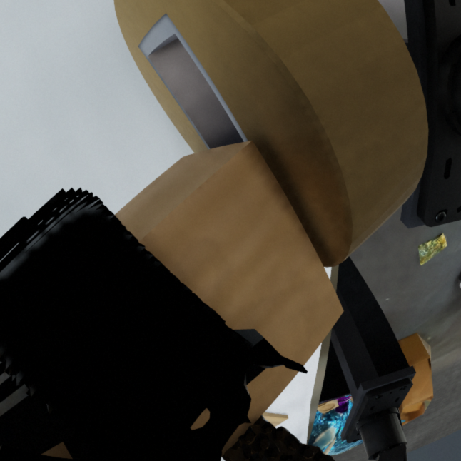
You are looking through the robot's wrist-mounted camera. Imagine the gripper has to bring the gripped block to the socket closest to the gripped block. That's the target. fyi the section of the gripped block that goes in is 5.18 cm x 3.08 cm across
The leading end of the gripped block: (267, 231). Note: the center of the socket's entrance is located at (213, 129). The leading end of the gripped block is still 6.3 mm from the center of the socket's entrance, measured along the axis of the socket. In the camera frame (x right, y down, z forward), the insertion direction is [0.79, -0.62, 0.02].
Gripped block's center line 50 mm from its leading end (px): (124, 379)
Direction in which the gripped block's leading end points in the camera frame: [0.68, -0.68, 0.27]
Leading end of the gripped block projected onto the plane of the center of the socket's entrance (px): (285, 216)
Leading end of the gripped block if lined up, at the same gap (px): (194, 142)

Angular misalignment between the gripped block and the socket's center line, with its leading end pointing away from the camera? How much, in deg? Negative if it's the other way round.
15.4

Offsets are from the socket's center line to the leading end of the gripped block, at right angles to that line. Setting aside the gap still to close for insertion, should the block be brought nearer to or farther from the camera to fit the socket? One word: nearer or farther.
farther

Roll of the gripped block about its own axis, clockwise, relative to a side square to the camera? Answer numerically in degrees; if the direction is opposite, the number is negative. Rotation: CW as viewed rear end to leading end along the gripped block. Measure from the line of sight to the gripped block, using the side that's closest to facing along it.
32.8

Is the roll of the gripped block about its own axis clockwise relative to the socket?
No
